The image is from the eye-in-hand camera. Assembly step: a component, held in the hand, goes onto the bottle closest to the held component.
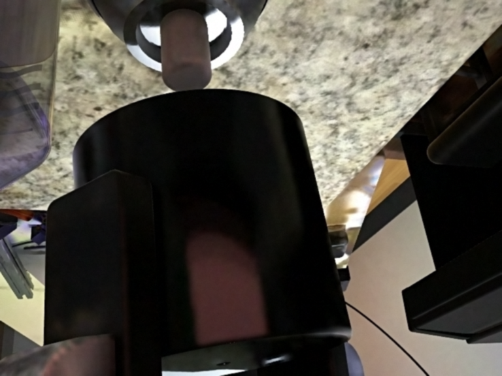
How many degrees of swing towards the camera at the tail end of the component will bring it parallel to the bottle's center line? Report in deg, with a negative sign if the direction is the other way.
4

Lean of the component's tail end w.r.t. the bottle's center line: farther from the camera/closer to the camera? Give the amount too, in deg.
4° farther

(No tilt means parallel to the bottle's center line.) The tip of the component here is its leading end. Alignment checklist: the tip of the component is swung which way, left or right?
left

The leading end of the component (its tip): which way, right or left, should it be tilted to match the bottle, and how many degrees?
Right, 4°

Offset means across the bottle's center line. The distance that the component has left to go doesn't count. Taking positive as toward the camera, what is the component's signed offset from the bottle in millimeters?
-2 mm

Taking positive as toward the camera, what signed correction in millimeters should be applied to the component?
+2 mm
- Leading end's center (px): (191, 152)
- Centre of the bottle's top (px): (187, 80)
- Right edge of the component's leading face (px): (302, 139)
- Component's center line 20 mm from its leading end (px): (203, 235)
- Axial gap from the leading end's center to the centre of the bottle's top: 19 mm
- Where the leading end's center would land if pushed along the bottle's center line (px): (187, 84)
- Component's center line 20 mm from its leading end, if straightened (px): (197, 233)
